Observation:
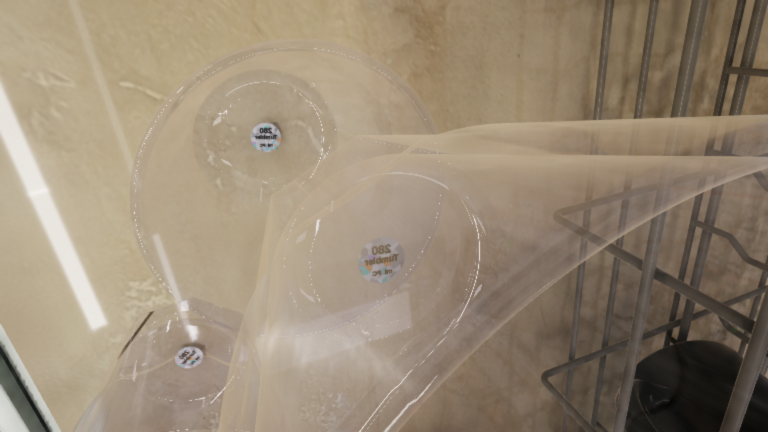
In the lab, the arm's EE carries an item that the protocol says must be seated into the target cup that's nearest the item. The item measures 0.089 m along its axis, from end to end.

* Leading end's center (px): (378, 256)
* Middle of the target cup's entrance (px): (308, 207)
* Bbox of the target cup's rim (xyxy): [142, 52, 439, 332]
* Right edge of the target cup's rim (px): (440, 189)
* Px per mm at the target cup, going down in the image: 3.5
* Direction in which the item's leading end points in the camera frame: [-0.32, -0.26, 0.91]
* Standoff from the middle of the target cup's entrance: 11.4 mm
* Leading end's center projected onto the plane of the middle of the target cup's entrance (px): (364, 238)

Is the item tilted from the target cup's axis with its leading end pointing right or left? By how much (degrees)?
2° right

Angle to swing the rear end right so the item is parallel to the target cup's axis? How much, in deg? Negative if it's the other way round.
2

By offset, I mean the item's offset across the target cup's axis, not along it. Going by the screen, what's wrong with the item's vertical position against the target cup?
It's low

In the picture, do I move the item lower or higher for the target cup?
Move it higher in the picture.

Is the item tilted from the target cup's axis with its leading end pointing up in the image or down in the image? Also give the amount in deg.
7° down
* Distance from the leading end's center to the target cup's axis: 19.4 mm
